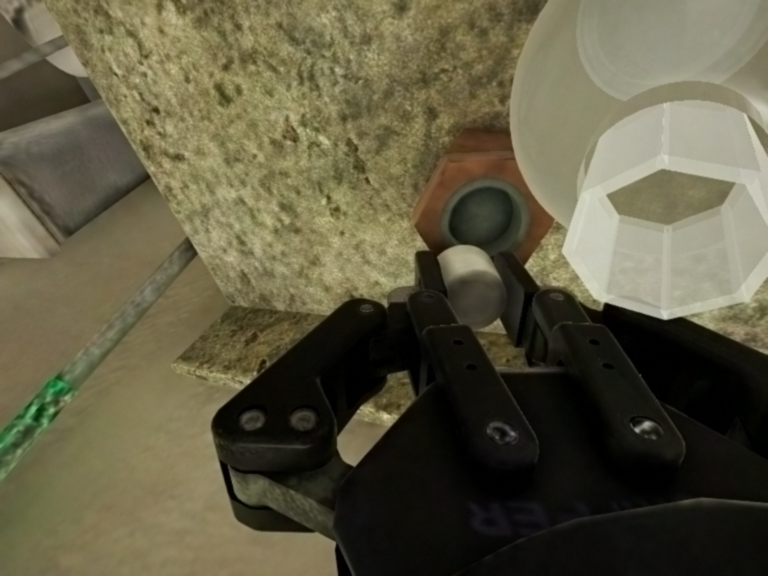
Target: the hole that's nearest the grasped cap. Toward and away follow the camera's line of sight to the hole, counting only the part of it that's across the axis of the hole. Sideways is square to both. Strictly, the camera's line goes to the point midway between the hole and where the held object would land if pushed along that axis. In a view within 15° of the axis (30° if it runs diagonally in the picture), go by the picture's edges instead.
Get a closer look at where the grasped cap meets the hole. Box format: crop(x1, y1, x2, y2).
crop(300, 140, 570, 410)
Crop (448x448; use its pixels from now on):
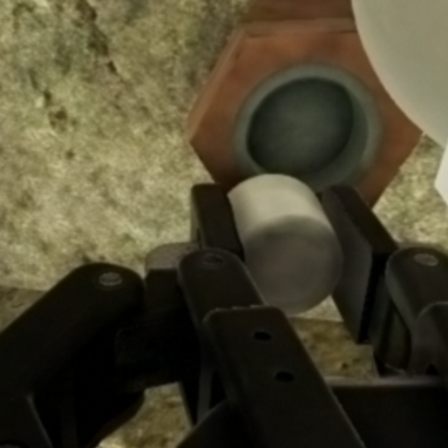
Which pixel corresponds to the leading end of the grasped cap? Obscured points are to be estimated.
(268, 223)
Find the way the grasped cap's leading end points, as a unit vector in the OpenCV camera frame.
[0.01, -0.46, 0.89]
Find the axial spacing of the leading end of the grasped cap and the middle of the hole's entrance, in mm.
9.0
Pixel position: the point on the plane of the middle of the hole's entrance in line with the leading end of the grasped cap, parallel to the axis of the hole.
(263, 210)
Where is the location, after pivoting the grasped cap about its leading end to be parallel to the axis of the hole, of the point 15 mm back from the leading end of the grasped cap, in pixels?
(276, 248)
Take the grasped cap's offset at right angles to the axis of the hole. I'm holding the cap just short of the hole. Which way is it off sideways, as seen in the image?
Left.
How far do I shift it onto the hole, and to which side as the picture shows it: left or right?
17.5 mm to the right
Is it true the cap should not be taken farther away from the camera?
Yes
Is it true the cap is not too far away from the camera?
No
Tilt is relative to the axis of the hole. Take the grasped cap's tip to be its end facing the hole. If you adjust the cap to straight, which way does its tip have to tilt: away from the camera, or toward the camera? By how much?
Away from the camera, 3.6 degrees
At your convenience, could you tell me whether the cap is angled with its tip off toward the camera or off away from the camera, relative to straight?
Toward
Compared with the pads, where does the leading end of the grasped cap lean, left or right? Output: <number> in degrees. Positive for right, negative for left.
1.6
